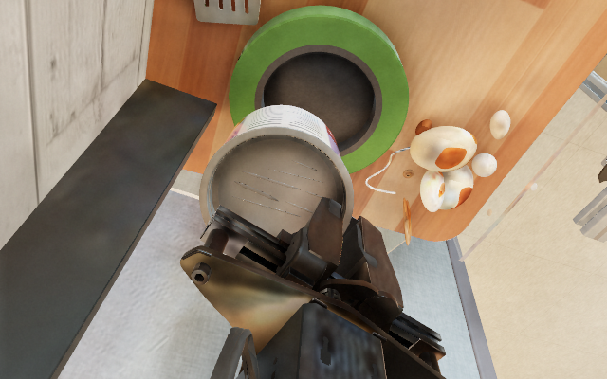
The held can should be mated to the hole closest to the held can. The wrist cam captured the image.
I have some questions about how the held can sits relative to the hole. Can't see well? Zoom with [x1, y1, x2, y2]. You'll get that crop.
[110, 29, 460, 379]
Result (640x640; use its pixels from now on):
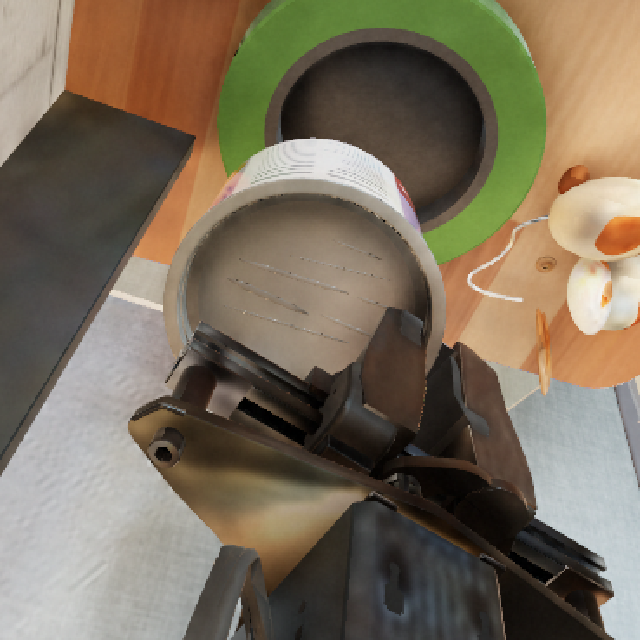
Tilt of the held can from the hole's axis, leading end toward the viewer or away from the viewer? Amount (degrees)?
Away, 17°
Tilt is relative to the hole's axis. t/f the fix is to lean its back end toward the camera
false
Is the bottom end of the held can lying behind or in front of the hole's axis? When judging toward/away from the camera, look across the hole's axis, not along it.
Behind
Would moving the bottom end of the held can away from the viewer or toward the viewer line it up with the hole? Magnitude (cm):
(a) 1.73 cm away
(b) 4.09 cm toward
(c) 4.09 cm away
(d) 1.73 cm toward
d
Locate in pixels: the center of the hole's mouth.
(380, 144)
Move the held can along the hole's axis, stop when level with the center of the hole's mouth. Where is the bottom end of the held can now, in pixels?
(322, 186)
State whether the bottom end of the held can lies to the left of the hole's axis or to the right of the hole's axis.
Left
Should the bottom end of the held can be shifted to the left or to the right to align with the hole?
Right
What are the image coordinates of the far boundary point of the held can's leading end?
(307, 340)
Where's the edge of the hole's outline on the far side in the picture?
(370, 230)
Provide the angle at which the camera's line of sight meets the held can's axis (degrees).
18°
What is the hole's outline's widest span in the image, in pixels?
209 px
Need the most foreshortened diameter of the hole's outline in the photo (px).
189 px
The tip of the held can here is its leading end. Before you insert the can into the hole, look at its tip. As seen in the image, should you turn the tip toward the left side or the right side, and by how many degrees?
The right side, 2 degrees
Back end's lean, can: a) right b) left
a
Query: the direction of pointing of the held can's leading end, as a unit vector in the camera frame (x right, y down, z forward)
[-0.01, -0.37, 0.93]
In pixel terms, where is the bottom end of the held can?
(314, 244)
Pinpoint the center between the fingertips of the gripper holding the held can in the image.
(404, 362)
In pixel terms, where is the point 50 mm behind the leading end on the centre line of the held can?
(306, 310)
